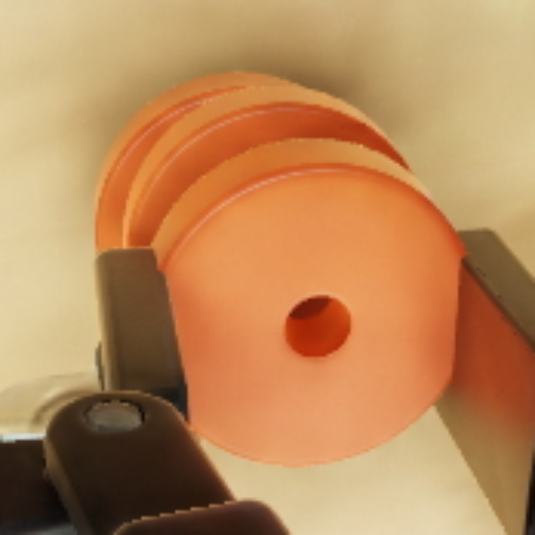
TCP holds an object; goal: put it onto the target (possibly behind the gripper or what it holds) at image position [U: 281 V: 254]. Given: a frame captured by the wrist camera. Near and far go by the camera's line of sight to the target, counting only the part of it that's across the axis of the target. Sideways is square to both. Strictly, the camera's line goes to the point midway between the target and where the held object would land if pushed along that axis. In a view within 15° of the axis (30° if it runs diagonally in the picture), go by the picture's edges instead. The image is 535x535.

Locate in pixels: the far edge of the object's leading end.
[347, 413]
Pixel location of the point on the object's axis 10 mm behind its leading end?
[314, 324]
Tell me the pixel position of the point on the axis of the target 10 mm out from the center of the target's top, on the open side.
[292, 284]
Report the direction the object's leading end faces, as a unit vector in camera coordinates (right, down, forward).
[0.03, -0.26, 0.96]
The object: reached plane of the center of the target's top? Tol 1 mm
no
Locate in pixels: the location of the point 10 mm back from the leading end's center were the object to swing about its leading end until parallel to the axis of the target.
[312, 320]
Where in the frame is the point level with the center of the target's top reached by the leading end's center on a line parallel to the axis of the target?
[291, 268]
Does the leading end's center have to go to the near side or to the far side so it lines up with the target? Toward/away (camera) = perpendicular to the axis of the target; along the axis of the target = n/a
near side
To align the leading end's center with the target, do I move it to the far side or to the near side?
near side
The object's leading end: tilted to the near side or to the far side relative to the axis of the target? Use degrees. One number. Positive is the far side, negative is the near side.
-3
